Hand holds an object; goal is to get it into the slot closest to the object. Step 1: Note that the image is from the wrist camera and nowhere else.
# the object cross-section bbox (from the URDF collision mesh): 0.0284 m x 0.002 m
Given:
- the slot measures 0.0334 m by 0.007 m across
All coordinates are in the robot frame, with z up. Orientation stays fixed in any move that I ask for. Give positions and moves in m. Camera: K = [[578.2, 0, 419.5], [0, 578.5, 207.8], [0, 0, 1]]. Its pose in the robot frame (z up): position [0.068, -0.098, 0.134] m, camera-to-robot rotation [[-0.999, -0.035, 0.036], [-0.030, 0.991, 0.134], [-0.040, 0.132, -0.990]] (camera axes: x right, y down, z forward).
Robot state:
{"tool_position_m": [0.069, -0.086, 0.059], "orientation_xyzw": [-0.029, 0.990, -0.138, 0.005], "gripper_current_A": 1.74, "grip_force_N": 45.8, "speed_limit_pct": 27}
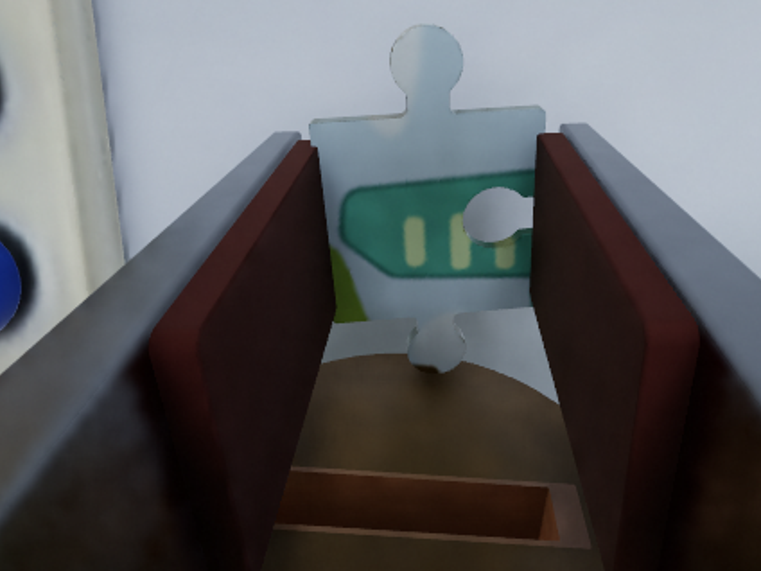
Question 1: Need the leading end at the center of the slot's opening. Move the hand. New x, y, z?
[0.072, -0.080, 0.081]
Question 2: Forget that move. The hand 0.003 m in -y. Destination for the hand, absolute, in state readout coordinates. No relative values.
[0.069, -0.089, 0.059]
